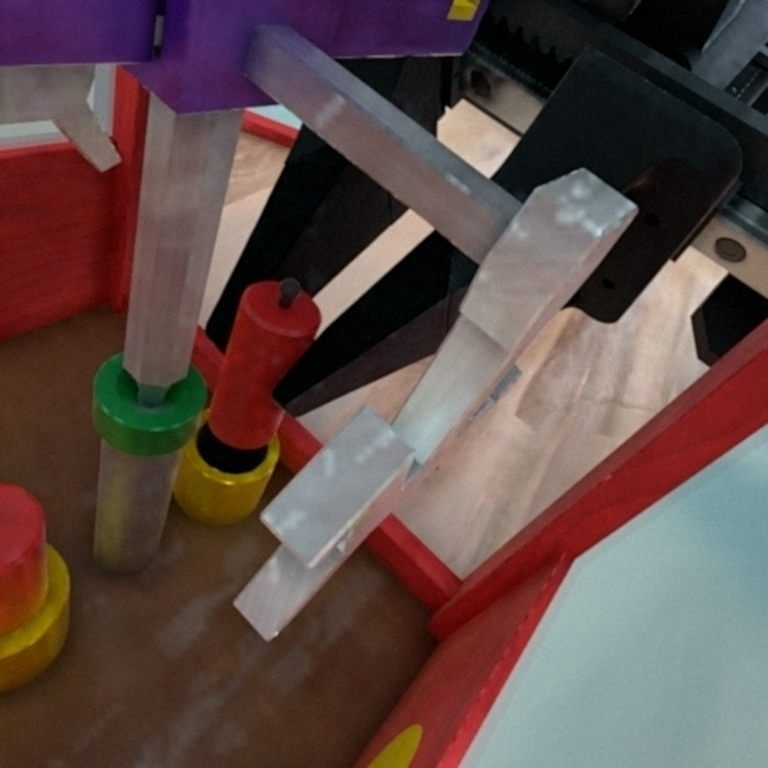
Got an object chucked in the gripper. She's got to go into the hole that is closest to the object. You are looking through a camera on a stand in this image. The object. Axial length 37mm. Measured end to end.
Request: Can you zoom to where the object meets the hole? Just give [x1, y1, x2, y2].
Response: [30, 240, 340, 550]
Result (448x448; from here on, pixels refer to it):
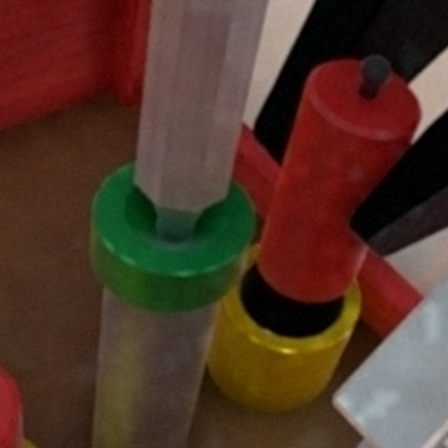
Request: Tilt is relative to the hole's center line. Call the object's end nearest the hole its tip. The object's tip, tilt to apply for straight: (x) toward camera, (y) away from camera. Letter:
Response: y
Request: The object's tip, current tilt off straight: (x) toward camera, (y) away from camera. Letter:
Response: x
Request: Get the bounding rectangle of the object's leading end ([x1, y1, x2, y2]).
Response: [255, 228, 355, 305]
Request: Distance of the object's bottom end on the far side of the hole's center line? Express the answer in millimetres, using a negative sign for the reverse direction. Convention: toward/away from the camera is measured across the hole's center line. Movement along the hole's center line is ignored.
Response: 0.5
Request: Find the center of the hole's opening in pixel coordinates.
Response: (294, 292)
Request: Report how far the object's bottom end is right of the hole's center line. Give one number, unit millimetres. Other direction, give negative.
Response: 0.4
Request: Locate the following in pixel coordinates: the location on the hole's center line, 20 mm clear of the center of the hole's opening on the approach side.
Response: (324, 206)
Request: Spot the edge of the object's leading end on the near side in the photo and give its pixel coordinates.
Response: (293, 302)
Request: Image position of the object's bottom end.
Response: (306, 265)
